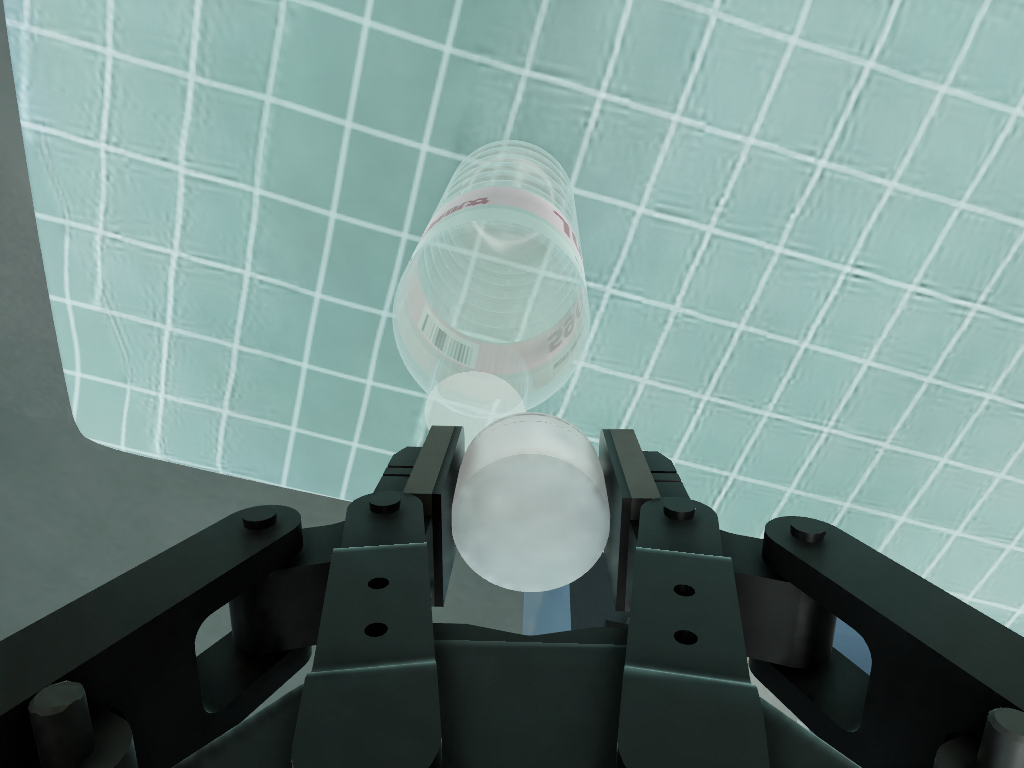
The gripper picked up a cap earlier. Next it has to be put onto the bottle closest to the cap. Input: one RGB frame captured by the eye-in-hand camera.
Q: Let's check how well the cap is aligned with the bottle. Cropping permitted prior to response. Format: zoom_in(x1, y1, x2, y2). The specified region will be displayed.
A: zoom_in(350, 290, 730, 670)
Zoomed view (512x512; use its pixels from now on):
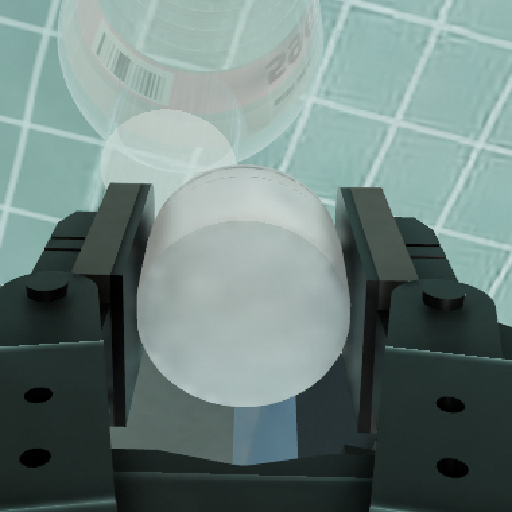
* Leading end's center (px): (243, 252)
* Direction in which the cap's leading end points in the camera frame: [0.03, -0.32, 0.95]
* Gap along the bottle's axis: 29 mm
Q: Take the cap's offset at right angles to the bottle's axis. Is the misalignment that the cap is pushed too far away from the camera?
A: No
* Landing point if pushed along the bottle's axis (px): (246, 161)
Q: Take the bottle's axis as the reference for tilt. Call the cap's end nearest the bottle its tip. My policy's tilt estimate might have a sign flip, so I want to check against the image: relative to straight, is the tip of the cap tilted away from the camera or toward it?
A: The tip is tilted away from the camera.
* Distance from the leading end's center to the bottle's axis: 15 mm
